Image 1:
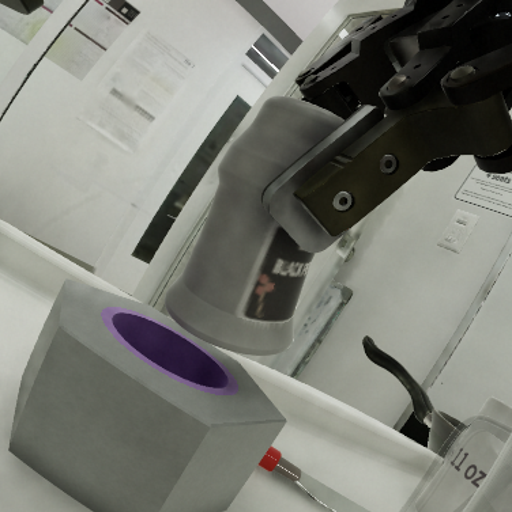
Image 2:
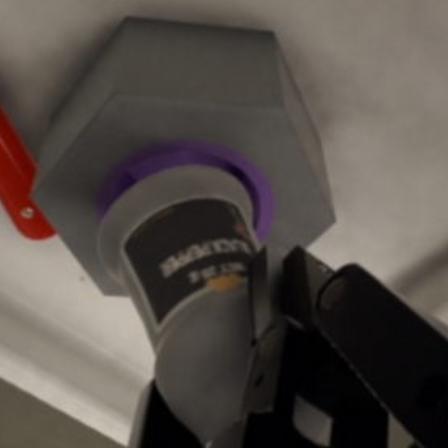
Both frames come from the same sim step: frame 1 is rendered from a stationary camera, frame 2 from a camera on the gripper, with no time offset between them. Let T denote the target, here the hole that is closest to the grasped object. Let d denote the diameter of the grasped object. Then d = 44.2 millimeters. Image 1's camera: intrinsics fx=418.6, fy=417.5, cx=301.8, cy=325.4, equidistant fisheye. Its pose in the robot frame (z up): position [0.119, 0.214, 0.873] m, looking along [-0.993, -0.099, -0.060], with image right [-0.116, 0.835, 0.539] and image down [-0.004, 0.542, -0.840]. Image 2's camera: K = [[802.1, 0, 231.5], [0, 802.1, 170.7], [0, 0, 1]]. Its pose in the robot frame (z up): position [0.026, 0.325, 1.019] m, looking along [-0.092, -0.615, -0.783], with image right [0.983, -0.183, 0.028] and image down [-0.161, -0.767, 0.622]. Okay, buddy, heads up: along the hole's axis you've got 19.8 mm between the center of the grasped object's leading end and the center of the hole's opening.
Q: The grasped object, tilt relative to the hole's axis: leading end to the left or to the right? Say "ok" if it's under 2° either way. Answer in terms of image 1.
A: right
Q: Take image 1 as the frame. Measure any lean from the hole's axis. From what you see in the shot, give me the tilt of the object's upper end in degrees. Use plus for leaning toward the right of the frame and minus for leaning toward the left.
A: -11.0°
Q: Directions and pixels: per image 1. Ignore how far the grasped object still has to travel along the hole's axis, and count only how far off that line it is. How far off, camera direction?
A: 3.5 mm too close to the camera.
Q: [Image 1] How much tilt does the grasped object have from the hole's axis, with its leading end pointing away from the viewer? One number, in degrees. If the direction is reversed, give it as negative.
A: 16.0
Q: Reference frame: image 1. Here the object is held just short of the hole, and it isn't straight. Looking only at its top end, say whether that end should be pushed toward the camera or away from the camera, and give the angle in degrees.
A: Away from the camera, 16.0°
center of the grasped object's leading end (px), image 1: (228, 318)
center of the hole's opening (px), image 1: (171, 348)
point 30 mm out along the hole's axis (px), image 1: (216, 273)
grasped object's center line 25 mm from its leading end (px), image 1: (255, 249)
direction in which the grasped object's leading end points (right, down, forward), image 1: [-0.39, 0.85, 0.36]
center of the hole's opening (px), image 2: (185, 211)
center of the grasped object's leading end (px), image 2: (175, 226)
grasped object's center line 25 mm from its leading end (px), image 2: (204, 291)
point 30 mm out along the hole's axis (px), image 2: (184, 282)
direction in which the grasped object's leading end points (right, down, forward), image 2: [-0.35, -0.61, 0.70]
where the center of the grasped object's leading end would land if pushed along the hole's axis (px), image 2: (177, 181)
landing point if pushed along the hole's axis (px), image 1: (198, 368)
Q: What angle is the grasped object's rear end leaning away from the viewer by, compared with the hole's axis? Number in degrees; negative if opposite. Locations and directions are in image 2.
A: 1.3
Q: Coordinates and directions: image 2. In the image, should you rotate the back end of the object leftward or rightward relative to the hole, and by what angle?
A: Leftward, 19.3°
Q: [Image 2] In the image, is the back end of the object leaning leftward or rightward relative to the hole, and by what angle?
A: Rightward, 19.3°
